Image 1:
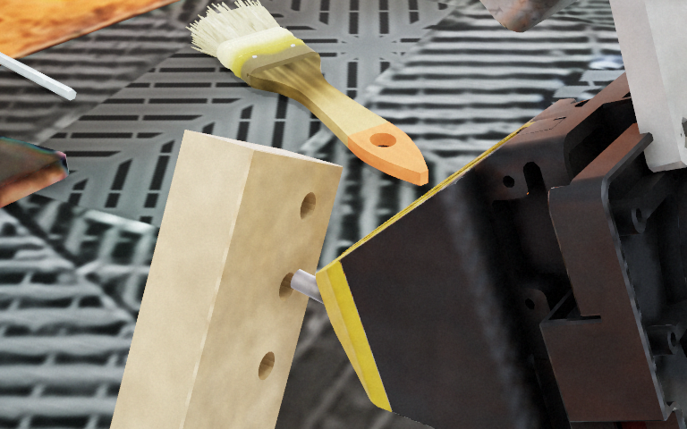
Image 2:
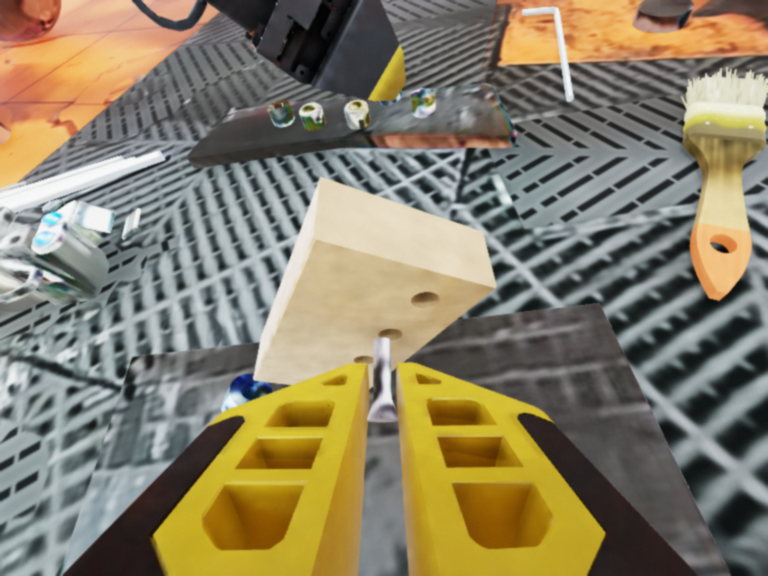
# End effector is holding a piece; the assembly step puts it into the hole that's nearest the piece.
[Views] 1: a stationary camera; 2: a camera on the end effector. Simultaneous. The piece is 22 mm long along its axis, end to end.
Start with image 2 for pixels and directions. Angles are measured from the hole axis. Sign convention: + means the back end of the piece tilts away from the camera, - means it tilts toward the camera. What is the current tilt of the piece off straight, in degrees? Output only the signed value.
+8
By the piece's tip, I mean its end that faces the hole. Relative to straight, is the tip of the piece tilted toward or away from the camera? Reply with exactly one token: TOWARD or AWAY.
TOWARD
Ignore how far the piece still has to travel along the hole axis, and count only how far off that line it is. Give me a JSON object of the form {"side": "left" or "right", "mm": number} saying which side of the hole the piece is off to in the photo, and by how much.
{"side": "left", "mm": 2.7}
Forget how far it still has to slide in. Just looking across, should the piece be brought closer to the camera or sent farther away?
farther away
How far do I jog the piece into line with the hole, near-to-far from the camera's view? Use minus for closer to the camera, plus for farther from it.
+5.2 mm
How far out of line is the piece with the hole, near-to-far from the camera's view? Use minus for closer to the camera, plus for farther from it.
-5.2 mm
